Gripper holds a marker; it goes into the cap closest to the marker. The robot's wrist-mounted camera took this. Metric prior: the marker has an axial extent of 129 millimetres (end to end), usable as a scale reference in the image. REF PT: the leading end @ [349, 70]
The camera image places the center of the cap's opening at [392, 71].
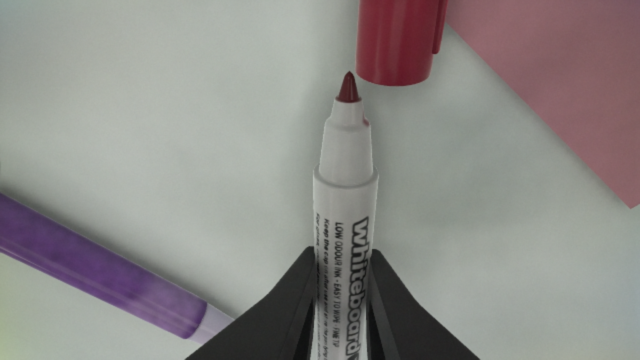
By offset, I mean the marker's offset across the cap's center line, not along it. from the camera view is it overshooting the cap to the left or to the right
to the left

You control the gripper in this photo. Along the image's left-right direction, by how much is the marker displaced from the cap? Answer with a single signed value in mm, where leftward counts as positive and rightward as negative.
+8.9 mm

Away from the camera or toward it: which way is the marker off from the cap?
away

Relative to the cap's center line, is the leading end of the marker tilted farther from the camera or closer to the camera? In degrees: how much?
farther, 6 degrees

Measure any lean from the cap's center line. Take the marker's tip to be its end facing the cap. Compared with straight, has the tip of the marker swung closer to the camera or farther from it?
farther

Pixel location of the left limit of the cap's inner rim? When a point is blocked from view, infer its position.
[358, 70]

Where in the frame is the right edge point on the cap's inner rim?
[426, 72]

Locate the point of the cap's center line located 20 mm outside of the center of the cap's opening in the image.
[383, 151]

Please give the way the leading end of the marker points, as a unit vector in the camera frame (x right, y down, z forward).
[0.00, -0.85, -0.53]

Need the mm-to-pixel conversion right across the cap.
4.9

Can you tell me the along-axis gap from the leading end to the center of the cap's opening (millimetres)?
0.6 mm

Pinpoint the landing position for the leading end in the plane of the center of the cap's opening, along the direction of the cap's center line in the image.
[349, 67]
